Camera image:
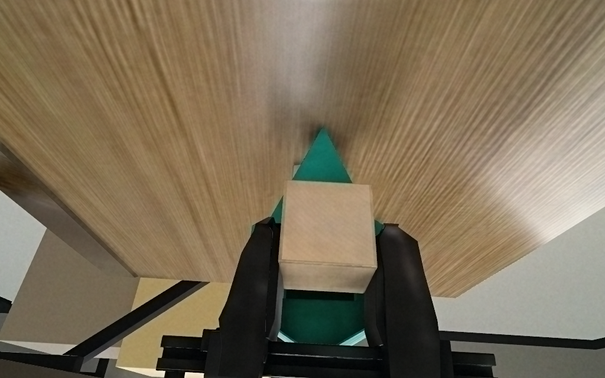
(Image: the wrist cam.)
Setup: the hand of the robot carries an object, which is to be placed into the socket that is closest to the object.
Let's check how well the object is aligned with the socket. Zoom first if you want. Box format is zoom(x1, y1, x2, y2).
zoom(250, 180, 430, 360)
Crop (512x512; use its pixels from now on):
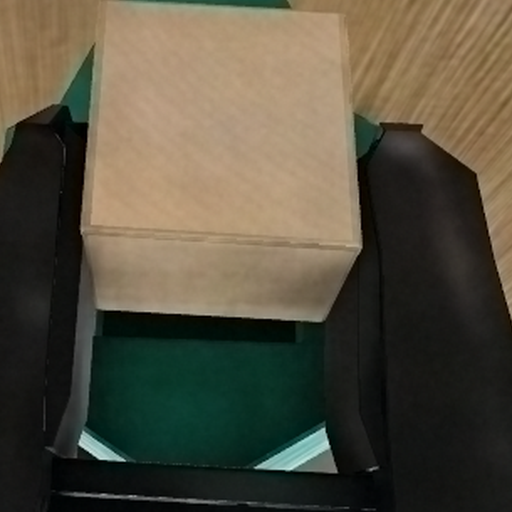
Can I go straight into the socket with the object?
No. Swing the object's rear end 4° to the left, pivoting on its leading end. Shift the object 2.4 mm to the left and 2.7 mm further from the camera. Then guide it straight in.
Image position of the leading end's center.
[211, 210]
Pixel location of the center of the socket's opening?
[196, 240]
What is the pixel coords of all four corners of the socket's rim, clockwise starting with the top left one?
[102, 148], [298, 152], [303, 343], [86, 335]
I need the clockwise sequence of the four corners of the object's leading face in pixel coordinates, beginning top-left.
[108, 109], [319, 120], [326, 324], [91, 310]
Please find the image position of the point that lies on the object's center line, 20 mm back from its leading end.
[221, 150]
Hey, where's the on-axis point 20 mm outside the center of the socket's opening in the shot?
[193, 190]
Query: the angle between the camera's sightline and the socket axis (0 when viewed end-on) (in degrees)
20°
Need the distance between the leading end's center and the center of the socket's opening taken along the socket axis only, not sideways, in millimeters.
19.0 mm
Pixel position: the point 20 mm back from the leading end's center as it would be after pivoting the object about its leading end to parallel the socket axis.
[209, 150]
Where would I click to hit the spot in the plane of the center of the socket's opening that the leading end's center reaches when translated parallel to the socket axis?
[213, 256]
